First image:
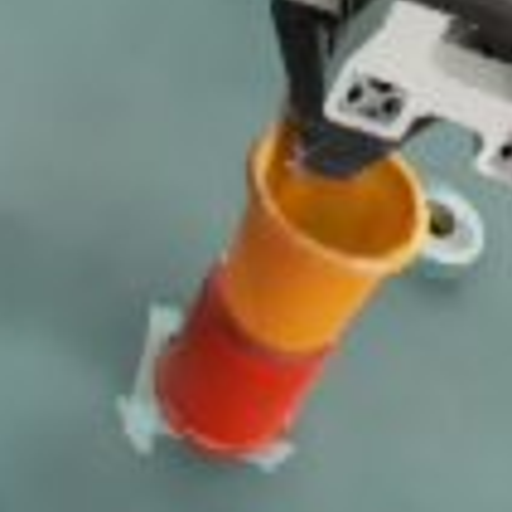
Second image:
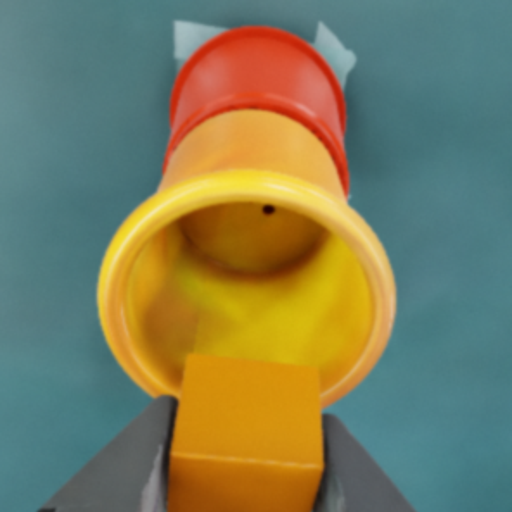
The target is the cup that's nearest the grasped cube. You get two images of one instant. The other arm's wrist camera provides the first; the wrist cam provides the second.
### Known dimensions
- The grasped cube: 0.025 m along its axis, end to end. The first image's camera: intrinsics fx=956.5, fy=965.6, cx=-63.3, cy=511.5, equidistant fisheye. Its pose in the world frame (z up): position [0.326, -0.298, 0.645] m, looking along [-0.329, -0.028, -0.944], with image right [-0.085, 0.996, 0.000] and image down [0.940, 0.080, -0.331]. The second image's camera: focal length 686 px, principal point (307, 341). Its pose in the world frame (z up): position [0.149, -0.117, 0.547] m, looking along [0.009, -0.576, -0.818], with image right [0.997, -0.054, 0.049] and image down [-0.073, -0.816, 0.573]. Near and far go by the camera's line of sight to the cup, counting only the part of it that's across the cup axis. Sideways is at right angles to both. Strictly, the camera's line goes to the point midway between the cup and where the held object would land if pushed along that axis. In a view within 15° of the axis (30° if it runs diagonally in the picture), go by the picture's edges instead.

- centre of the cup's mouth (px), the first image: (341, 186)
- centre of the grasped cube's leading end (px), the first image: (314, 154)
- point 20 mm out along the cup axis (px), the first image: (364, 145)
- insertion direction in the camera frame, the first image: [0.00, 0.33, 0.94]
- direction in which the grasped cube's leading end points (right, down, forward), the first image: [0.08, 0.36, 0.93]
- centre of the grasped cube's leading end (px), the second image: (246, 404)
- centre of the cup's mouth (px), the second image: (247, 320)
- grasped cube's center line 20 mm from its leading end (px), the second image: (241, 485)
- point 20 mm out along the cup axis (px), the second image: (245, 382)
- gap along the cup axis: 11 mm
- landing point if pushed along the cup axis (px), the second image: (247, 370)
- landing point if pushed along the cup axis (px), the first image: (302, 177)

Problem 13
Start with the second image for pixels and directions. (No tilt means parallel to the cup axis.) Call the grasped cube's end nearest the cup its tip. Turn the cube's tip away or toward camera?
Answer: away

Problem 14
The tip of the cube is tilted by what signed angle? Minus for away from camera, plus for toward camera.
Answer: +5°

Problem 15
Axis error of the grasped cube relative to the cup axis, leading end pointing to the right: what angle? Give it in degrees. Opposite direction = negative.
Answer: 1

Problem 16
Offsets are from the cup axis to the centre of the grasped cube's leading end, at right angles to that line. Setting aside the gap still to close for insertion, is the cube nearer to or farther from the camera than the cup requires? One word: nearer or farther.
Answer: farther

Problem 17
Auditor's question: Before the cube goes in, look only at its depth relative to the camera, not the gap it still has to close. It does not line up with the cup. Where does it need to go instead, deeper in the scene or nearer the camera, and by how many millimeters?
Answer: Nearer the camera, 13 mm
